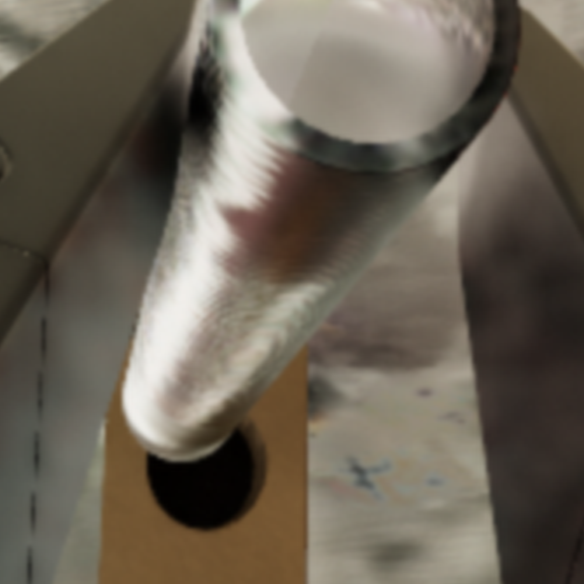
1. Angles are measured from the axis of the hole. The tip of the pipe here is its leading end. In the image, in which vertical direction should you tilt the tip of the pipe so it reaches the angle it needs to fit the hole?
Up
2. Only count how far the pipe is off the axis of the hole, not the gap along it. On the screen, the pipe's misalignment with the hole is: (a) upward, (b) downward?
(a) upward
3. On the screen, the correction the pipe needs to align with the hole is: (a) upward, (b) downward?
(b) downward
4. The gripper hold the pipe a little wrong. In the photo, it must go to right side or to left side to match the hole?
Right side
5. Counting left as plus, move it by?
-6 mm
